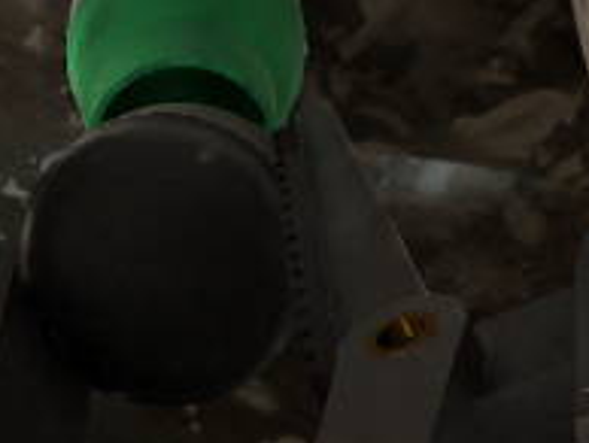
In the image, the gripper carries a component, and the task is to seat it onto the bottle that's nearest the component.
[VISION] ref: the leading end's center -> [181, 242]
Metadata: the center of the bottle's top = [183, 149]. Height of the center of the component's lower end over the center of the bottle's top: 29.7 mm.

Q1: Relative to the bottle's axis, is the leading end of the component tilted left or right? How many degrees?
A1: 9° right
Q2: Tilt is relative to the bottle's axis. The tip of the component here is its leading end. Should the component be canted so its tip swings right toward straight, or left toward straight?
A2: Left
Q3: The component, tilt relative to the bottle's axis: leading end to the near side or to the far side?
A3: Far side
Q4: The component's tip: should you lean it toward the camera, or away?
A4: toward
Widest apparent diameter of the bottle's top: 194 px
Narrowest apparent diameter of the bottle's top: 175 px
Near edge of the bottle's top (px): [185, 57]
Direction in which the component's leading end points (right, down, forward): [0.18, -0.15, 0.97]
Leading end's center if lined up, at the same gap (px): [181, 243]
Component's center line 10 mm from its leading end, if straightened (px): [180, 280]
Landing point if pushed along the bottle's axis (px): [183, 149]
